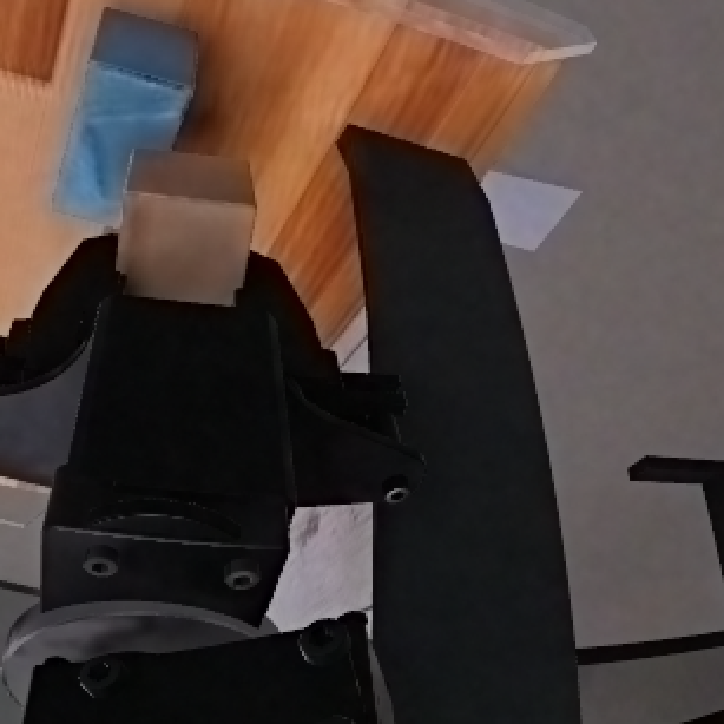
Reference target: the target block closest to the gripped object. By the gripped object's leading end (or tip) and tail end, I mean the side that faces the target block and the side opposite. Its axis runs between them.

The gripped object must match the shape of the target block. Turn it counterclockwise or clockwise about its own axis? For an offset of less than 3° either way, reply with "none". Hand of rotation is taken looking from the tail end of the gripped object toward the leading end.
clockwise

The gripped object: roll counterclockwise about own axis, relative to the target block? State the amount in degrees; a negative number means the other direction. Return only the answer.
11

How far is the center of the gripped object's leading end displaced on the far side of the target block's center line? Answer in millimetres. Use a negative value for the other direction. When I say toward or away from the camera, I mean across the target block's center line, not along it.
7.5

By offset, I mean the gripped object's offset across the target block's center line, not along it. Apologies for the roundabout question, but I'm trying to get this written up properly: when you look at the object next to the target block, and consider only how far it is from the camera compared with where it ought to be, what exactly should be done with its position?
Move it closer to the camera

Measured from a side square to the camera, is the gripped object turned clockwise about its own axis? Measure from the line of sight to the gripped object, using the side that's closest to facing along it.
yes

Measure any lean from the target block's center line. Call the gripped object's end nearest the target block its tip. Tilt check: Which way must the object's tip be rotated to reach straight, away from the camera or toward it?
The tip must be rotated 22° toward the camera.

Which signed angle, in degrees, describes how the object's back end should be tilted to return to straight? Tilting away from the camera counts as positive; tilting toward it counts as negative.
+22°

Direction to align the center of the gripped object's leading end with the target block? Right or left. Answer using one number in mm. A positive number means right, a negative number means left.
-20.6

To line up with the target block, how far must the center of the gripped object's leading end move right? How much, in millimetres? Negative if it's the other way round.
-20.6

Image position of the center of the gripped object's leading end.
[176, 259]

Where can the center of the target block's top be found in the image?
[115, 156]

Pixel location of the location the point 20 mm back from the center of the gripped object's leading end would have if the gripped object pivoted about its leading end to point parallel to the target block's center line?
[170, 321]

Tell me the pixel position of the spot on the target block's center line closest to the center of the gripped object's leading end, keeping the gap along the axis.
[101, 229]

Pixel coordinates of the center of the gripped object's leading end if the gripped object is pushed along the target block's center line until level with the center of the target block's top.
[184, 185]
